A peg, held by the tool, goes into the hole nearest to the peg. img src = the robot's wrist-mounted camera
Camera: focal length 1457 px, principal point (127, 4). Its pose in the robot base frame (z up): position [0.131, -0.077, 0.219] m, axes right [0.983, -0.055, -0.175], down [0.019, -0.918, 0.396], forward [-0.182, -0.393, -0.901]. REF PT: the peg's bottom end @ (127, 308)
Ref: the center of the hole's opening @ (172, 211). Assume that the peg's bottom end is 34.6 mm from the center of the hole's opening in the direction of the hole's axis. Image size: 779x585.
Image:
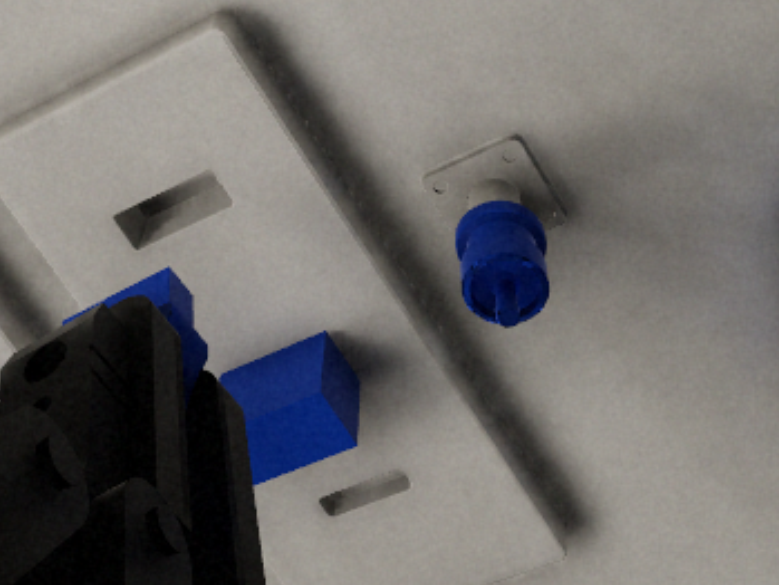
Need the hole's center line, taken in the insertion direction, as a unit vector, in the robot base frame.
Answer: [0.00, 0.00, -1.00]
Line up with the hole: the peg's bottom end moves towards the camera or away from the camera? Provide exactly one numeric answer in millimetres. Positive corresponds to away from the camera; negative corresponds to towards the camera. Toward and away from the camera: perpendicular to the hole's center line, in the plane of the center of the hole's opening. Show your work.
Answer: Leading end at (127, 308), hole at (172, 211)
Gap along the axis ≈ 34.6 mm
Pushed straight in, it lands at (164, 185)
Its miss has a component of 22.3 px towards the camera
Scale that way ≈ 5.19 px/mm
Offset = 22.3 / 5.19 = 4.3 mm
So: 4.3
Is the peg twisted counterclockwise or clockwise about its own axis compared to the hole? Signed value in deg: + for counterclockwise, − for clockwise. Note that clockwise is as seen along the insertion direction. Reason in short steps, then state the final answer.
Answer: Across its leading end, its midline runs from (74, 335) to (181, 281)
Matched to the hole, that would run from (74, 335) to (181, 281)
So it's rolled about 0°
So: 0
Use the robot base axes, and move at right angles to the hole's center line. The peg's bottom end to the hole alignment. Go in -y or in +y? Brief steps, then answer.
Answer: Move right ≈ 2.5 mm, along [0.96, -0.28, 0.00]
Move away from the camera ≈ 4.3 mm, along [-0.28, -0.96, 0.00]
y: 2.5 × -0.28 + 4.3 × -0.96 = -4.8 mm
So: -y
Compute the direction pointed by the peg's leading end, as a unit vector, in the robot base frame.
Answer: [-0.14, 0.07, -0.99]
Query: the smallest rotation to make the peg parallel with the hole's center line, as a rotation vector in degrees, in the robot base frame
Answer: [-4, -8, 0]
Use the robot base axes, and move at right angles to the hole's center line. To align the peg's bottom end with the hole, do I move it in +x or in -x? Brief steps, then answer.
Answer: Move right ≈ 2.5 mm, along [0.96, -0.28, 0.00]
Move away from the camera ≈ 4.3 mm, along [-0.28, -0.96, 0.00]
x: 2.5 × 0.96 + 4.3 × -0.28 = 1.2 mm
So: +x
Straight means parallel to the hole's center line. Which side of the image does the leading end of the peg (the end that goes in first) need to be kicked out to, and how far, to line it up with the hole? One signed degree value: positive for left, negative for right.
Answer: -9°
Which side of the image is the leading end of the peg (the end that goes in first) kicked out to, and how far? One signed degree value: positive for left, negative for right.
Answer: 9°
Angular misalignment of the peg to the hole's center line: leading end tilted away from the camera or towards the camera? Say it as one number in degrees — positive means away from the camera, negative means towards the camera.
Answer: -2
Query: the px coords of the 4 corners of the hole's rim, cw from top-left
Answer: (111, 216), (210, 169), (235, 205), (136, 251)
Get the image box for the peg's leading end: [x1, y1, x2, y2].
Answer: [61, 266, 193, 350]
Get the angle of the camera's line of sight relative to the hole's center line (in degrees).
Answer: 33°
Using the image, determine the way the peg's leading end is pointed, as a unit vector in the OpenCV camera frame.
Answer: [0.03, -0.46, 0.89]
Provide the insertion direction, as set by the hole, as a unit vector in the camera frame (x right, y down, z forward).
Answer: [0.17, -0.40, 0.90]
